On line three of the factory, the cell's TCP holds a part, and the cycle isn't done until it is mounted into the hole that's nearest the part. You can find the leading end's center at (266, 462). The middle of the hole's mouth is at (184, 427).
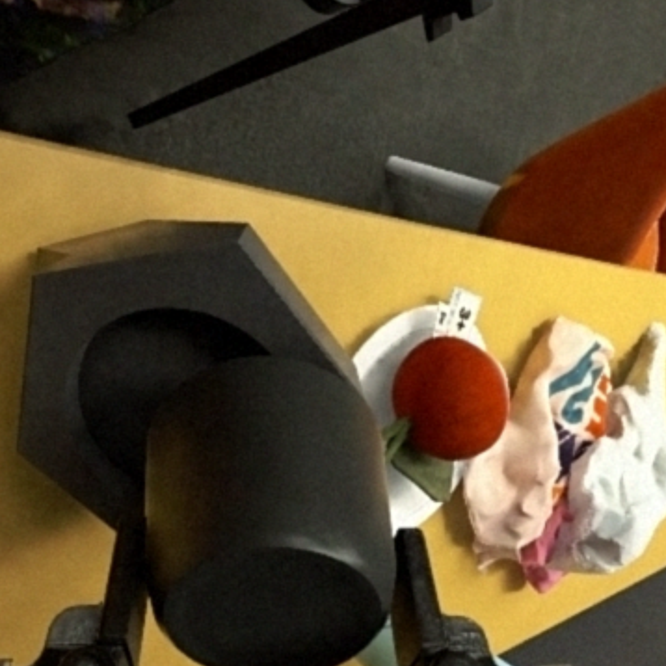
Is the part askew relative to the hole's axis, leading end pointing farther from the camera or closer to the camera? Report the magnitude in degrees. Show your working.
Leading end at (266, 462)
50 mm back along its center line: (269, 567)
If it were straight, that would be at (258, 552)
The difference has a component of 13.6 px farther from the camera
At about 2.84 px/mm, that's 13.6 / 2.84 = 4.8 mm
Its tail end leans asin(4.8 / 50) = 6° that way, so its leading end points closer to the camera
Final answer: 6° closer

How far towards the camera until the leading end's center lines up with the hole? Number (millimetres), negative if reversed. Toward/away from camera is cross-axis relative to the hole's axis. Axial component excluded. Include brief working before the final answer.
Leading end at (266, 462), hole at (184, 427)
Gap along the axis ≈ 8.2 mm
Pushed straight in, it lands at (267, 451)
Its miss has a component of 3.2 px farther from the camera
Scale that way ≈ 2.51 px/mm
Offset = 3.2 / 2.51 = 1.3 mm
Final answer: 1.3

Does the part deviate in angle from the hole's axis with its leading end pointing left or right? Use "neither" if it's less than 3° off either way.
Left

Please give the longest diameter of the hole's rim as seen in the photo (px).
244

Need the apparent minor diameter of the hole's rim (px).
205
